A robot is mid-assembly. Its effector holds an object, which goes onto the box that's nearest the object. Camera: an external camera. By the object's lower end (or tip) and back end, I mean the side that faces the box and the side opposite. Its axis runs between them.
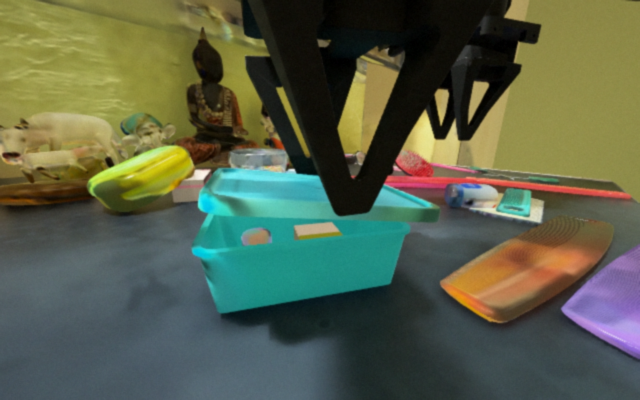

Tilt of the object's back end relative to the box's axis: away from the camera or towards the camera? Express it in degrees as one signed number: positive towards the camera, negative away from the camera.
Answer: -2
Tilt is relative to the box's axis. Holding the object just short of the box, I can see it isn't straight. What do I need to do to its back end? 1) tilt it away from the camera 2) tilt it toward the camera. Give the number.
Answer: 2
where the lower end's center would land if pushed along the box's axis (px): (318, 221)
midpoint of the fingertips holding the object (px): (325, 192)
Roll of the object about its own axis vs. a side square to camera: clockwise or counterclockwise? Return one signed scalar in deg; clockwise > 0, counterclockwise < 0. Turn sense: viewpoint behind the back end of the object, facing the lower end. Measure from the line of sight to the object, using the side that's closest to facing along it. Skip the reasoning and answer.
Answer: -18
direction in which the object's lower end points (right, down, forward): [-0.14, 0.96, 0.24]
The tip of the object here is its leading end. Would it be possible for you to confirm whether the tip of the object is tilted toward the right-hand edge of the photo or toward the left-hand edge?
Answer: It is tilted toward the left-hand edge.
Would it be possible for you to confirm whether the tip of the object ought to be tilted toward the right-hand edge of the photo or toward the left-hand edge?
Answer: It ought to be tilted toward the right-hand edge.
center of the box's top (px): (302, 216)
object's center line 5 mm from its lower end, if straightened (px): (319, 188)
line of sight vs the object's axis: 77 deg
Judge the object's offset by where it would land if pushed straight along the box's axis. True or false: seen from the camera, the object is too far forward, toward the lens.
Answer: True
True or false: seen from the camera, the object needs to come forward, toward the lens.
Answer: False
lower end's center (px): (319, 197)
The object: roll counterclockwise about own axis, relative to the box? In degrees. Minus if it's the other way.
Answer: +1
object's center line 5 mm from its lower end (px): (320, 188)
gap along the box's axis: 14.1 mm
